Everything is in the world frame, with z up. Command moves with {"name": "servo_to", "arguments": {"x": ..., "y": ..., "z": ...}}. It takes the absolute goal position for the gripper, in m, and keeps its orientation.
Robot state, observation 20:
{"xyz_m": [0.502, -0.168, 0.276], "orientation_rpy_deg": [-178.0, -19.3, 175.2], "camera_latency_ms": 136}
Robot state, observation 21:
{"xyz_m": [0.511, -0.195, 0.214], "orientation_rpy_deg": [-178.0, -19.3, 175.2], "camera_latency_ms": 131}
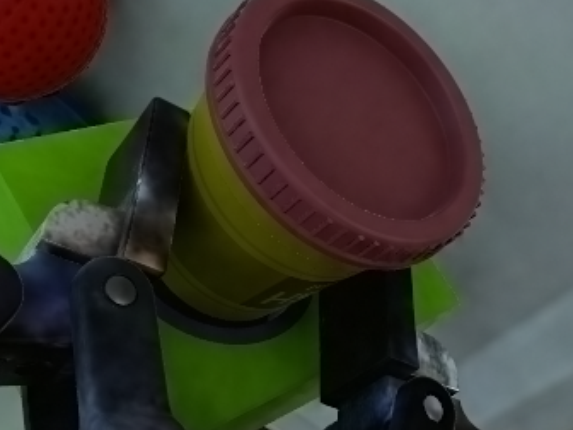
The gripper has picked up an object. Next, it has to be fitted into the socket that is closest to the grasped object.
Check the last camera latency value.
131 ms
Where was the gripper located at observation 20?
[0.502, -0.168, 0.276]
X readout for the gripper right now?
0.511 m
